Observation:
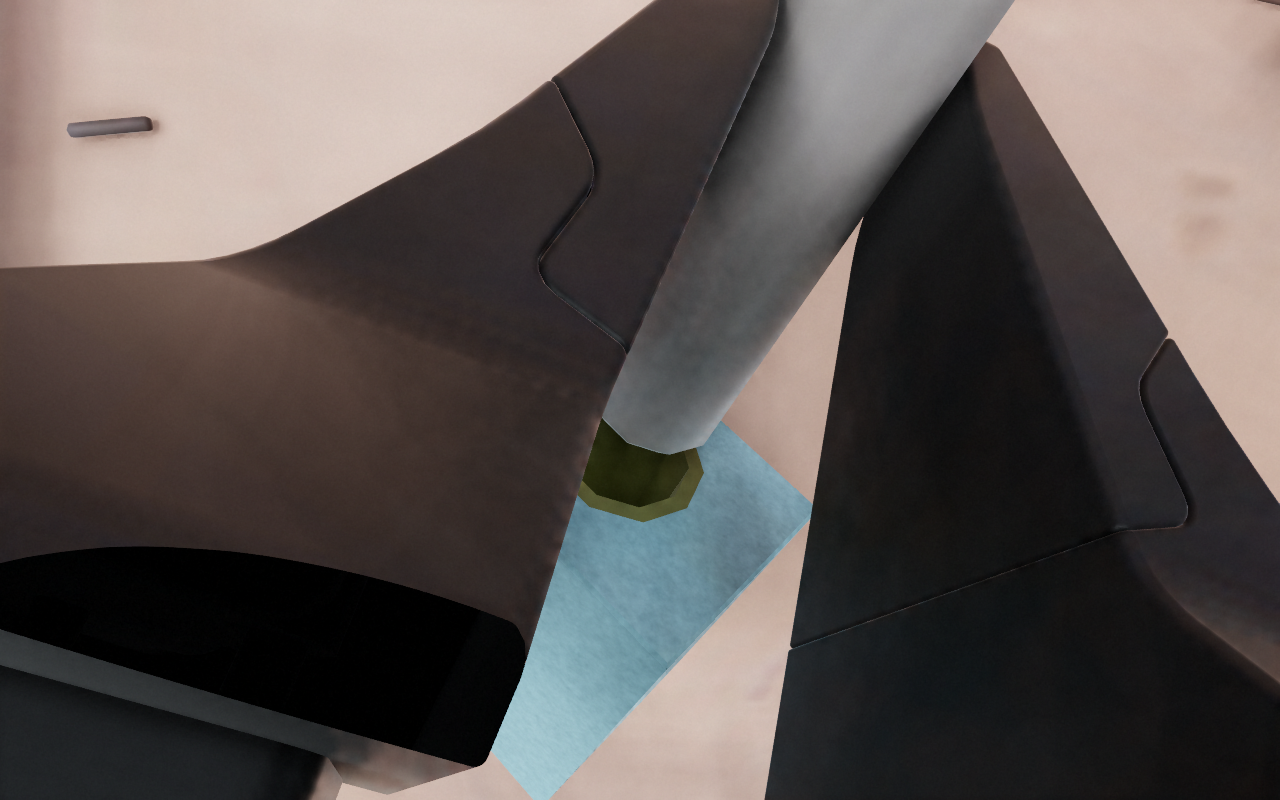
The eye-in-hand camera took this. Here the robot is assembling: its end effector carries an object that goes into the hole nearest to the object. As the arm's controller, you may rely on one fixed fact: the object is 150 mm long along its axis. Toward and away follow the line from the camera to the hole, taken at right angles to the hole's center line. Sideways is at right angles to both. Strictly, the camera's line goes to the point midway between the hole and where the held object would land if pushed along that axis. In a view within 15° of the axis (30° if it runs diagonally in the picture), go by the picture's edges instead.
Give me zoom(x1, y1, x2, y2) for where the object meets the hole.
zoom(350, 0, 1050, 700)
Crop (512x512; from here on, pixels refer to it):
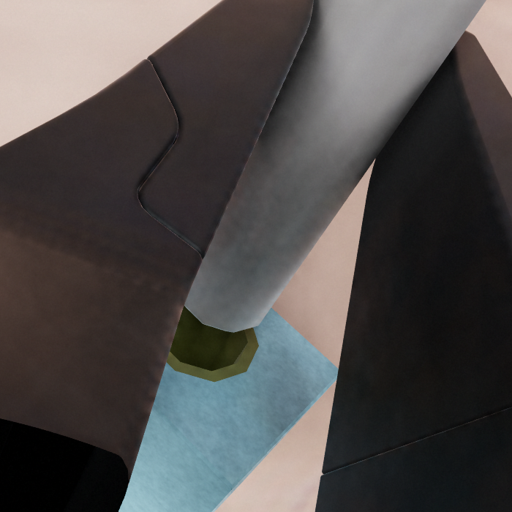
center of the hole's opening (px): [200, 327]
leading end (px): [216, 300]
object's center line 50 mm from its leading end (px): [373, 35]
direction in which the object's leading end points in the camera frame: [-0.36, 0.62, 0.70]
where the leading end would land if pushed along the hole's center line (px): [206, 318]
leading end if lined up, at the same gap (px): [210, 310]
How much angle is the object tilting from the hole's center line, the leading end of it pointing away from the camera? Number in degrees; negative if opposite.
1
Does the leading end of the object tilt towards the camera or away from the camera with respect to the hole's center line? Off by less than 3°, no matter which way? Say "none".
none
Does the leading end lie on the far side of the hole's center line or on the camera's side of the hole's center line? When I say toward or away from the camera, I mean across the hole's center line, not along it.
far side
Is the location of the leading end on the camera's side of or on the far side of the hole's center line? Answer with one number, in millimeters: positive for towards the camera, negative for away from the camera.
-3
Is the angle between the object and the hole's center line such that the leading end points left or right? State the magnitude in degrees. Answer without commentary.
left, 1°
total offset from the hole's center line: 3 mm
